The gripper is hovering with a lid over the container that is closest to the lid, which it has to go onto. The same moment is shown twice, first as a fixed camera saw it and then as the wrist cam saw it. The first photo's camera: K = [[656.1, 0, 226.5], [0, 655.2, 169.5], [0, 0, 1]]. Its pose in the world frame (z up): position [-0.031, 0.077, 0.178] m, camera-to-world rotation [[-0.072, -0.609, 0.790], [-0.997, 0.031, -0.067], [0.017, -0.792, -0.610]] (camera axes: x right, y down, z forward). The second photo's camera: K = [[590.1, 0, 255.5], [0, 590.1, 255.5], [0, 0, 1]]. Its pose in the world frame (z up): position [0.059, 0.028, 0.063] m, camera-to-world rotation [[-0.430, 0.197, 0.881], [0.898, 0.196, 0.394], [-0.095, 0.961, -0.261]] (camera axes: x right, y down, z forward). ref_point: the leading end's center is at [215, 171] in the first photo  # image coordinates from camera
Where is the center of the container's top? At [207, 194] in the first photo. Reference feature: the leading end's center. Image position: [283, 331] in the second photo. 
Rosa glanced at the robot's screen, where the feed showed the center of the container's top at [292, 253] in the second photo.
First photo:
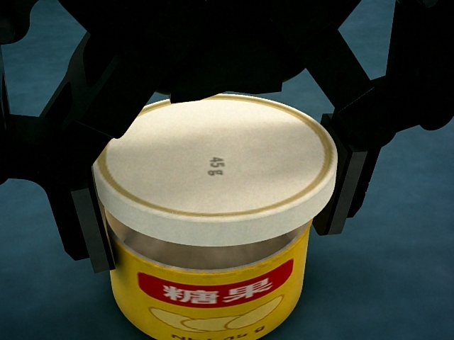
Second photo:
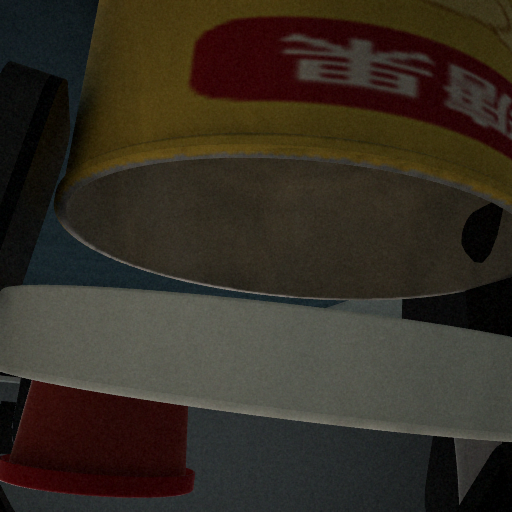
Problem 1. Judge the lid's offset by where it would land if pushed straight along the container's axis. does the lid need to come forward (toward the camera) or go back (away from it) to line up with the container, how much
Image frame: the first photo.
back, 3.9 mm
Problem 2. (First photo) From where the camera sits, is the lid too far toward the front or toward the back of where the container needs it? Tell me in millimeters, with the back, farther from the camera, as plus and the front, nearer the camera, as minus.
-3.9 mm
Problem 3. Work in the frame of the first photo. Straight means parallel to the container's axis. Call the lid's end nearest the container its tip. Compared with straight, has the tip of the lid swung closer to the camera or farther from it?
closer
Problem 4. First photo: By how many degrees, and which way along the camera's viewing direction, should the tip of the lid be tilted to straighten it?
5° away from the camera
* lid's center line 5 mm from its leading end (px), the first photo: [215, 157]
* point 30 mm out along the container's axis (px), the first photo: [207, 119]
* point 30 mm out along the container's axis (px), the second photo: [275, 454]
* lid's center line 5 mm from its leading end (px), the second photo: [279, 367]
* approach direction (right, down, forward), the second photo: [0.10, -0.96, 0.26]
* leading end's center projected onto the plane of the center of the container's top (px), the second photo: [290, 244]
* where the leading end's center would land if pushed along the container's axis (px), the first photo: [215, 202]
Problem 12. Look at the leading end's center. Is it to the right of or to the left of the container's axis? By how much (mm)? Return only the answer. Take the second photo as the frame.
left, 0.3 mm
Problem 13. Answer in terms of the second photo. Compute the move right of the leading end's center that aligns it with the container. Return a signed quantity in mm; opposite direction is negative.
0.3
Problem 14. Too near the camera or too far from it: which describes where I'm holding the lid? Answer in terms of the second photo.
Too near the camera.
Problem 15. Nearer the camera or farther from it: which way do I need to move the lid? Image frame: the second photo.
Farther from it.
